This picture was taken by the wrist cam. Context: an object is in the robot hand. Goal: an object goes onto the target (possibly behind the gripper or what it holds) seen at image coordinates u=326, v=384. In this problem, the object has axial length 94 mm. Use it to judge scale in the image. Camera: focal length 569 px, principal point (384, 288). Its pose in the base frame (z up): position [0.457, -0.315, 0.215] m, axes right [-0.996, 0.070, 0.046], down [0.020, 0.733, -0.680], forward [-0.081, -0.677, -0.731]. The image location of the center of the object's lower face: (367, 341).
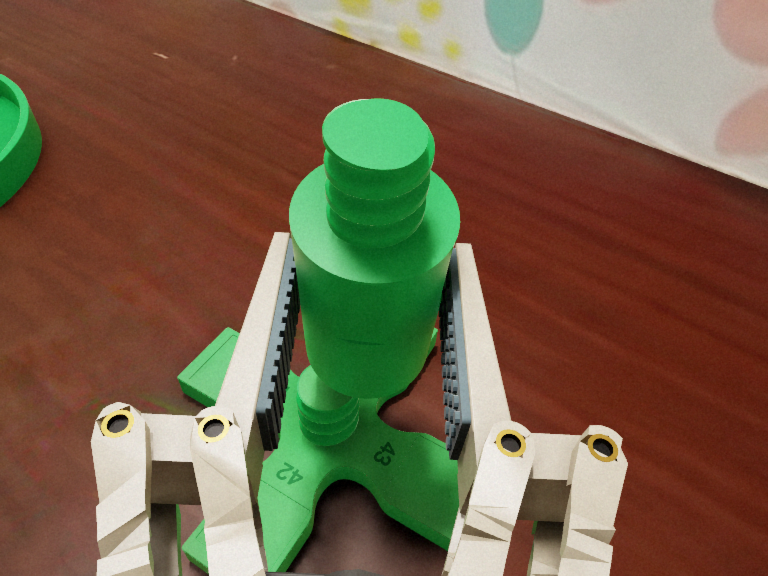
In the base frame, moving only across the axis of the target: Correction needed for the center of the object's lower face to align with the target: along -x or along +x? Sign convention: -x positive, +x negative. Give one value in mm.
-15
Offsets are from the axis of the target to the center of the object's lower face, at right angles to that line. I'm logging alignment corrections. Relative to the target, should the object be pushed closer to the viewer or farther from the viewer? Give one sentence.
It should be pushed closer to the viewer.
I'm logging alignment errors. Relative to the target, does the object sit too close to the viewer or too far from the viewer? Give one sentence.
It sits too far from the viewer.
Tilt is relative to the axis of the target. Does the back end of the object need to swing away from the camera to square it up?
Yes
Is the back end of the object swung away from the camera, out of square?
No
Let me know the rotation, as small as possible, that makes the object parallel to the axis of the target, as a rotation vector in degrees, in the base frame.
[9, 0, 0]
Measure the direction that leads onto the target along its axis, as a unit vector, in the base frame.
[0.00, 0.00, -1.00]
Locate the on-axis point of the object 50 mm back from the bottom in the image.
(372, 253)
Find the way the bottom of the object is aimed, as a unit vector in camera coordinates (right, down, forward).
[-0.05, 0.55, 0.83]
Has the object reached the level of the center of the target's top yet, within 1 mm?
No
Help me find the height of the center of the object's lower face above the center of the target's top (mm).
21 mm
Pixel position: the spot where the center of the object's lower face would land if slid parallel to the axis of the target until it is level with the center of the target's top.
(365, 375)
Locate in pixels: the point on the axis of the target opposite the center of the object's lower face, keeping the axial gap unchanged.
(324, 349)
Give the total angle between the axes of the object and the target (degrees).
9.5°
